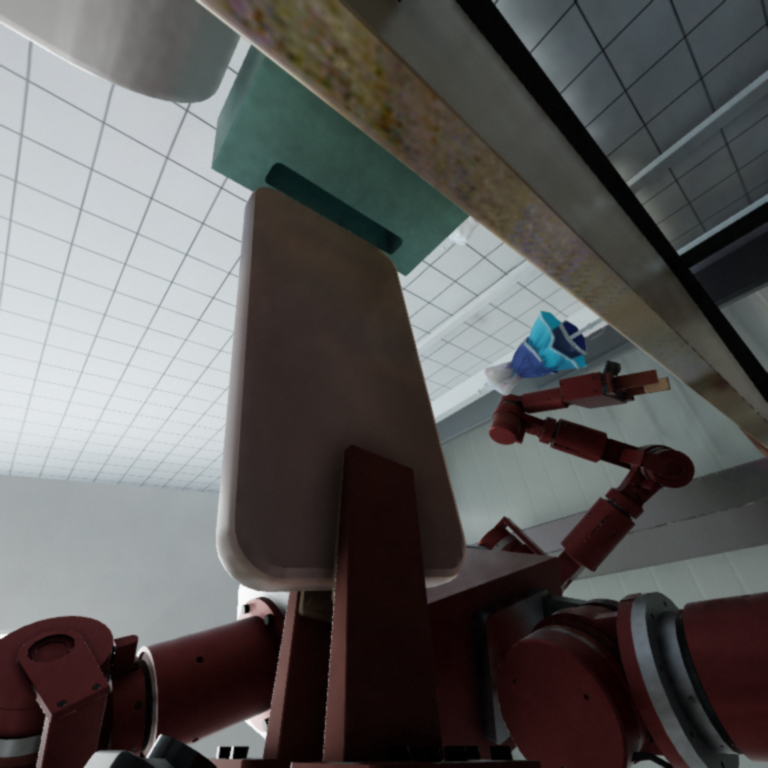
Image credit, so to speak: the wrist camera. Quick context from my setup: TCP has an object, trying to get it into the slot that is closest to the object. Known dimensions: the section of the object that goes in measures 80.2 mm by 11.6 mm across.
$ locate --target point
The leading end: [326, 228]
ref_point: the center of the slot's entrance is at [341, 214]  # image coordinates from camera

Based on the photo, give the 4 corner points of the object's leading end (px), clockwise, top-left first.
[270, 184], [384, 250], [372, 264], [259, 203]
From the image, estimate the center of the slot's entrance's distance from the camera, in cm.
23.3 cm
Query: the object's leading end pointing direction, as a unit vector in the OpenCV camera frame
[-0.15, -0.81, 0.57]
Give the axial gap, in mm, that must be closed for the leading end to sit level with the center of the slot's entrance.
14 mm
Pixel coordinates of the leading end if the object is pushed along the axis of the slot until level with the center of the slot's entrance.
[324, 210]
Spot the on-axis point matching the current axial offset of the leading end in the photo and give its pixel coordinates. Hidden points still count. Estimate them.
[343, 231]
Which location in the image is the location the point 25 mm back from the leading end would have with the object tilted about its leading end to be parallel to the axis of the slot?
[330, 263]
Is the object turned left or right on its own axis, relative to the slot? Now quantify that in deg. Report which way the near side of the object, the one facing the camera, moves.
1 deg left
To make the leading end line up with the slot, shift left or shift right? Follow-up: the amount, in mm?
8 mm right
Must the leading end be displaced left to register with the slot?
No
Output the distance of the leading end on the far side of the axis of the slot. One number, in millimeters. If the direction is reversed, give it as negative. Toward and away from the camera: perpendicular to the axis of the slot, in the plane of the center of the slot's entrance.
-3
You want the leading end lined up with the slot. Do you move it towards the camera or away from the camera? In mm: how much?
3 mm away
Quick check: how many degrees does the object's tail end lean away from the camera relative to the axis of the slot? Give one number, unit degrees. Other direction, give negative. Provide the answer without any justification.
-4
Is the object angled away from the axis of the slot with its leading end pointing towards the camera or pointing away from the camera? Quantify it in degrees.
4 deg away
